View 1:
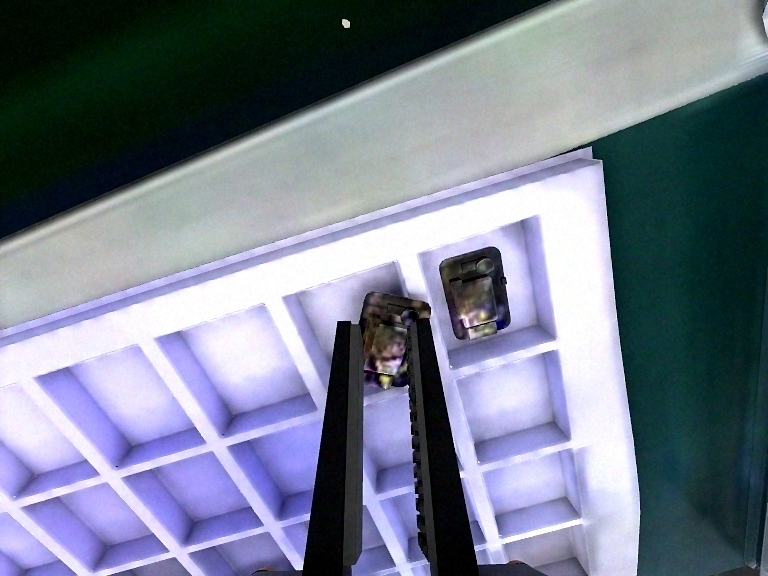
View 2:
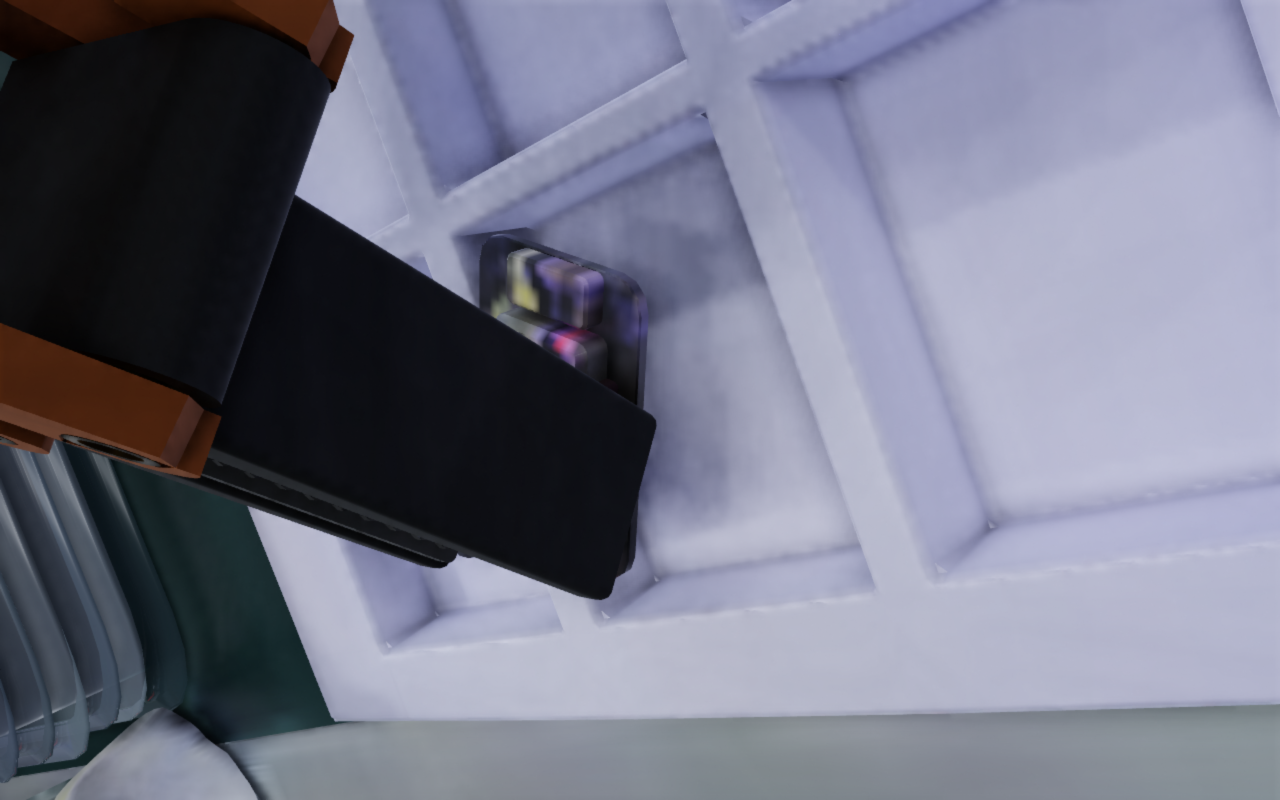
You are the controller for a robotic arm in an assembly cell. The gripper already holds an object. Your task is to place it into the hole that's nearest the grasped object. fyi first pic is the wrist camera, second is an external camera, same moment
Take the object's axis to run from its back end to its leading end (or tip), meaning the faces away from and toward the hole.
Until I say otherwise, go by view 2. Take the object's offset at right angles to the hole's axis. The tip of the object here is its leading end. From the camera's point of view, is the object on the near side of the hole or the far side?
The far side.
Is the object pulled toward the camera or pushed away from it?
pushed
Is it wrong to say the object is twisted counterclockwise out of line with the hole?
Yes
